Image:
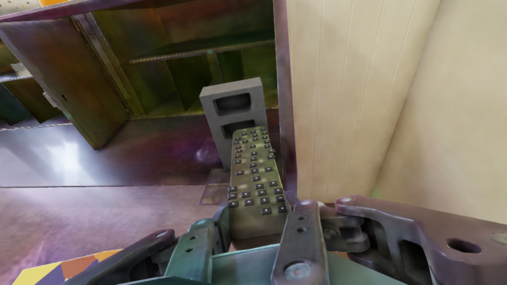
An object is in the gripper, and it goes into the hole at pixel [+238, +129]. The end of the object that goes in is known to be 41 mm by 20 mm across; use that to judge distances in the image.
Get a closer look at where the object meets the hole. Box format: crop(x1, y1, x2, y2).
crop(180, 80, 350, 250)
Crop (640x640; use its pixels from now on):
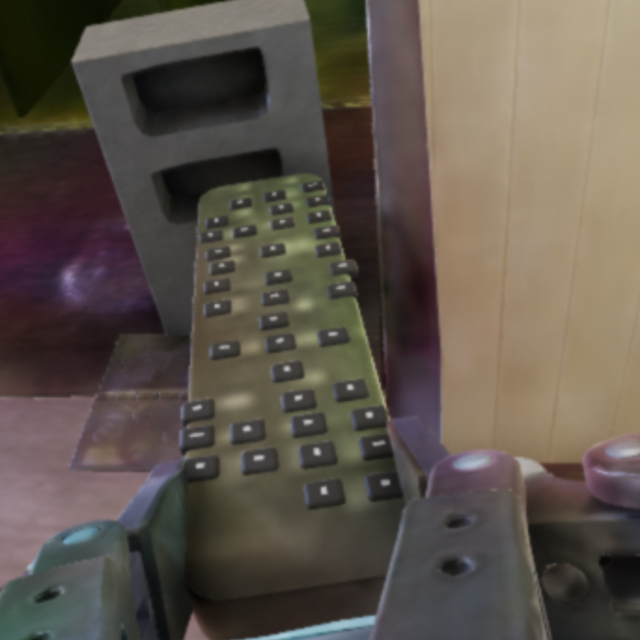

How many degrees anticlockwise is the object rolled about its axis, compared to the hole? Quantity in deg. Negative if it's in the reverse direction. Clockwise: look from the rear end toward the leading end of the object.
-1

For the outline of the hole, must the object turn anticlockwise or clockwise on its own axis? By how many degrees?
1 deg anticlockwise

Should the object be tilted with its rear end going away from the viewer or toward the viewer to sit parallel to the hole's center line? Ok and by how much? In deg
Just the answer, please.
4 deg away

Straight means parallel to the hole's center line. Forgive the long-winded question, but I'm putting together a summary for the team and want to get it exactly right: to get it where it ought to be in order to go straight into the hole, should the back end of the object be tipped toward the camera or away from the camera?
Away

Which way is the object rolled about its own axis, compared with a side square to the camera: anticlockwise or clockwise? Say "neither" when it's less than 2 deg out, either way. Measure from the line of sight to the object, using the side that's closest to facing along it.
Anticlockwise
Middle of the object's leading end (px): [263, 201]
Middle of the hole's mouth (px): [220, 187]
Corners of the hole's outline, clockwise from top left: [148, 169], [278, 147], [288, 205], [166, 226]
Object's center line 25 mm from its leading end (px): [267, 241]
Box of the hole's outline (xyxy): [148, 147, 288, 226]
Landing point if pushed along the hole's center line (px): [261, 182]
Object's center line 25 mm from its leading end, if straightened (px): [268, 246]
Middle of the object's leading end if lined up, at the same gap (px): [221, 207]
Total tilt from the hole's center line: 4 deg
